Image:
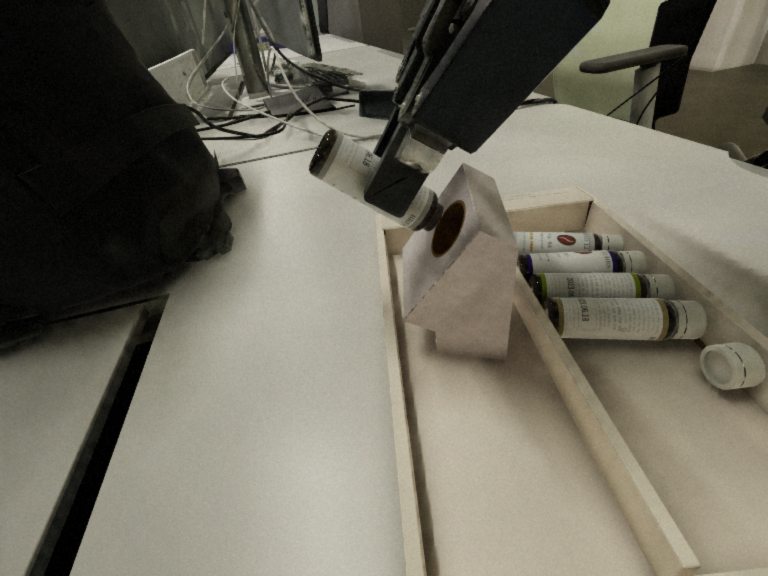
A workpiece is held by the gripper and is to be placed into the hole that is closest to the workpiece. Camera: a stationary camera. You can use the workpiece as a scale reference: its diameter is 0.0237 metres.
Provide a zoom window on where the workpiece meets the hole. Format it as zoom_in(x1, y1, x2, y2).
zoom_in(220, 120, 470, 370)
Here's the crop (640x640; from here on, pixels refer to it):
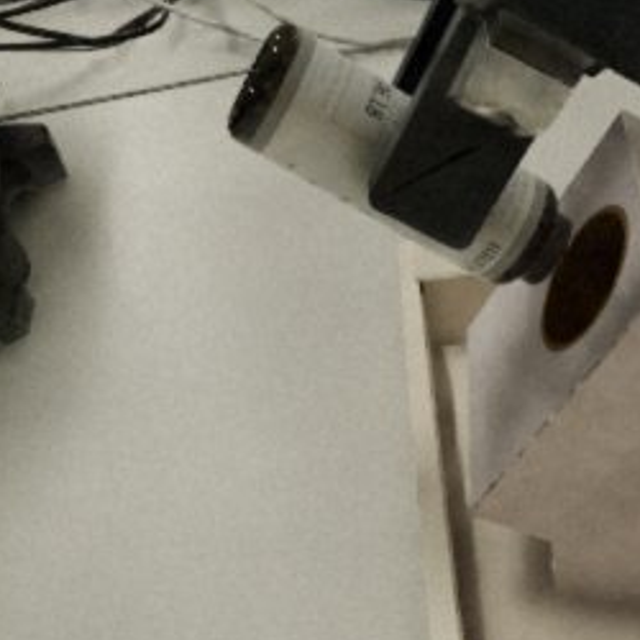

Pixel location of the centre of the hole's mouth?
(582, 278)

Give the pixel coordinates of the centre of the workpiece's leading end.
(548, 251)

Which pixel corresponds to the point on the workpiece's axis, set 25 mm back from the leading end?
(449, 192)

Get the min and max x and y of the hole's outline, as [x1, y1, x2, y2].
[544, 212, 624, 345]

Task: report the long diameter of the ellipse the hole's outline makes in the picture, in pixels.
144 px

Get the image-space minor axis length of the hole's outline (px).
56 px

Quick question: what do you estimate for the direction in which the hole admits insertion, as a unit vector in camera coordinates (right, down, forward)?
[0.89, 0.33, 0.31]

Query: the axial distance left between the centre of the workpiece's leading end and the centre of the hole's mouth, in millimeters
7.0 mm

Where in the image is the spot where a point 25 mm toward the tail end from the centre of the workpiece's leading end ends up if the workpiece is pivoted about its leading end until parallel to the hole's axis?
(442, 203)

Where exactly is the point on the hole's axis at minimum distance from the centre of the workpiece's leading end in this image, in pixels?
(553, 266)

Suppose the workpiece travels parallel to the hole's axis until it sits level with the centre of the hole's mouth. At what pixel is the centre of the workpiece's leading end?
(576, 263)

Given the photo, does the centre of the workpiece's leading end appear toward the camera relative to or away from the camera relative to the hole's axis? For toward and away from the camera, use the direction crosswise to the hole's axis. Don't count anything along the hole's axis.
away

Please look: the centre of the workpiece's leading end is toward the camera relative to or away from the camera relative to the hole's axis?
away

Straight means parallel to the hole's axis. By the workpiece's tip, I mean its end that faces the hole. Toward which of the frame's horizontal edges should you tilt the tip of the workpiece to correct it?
Toward the top edge

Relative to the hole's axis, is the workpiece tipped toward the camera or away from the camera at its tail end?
toward
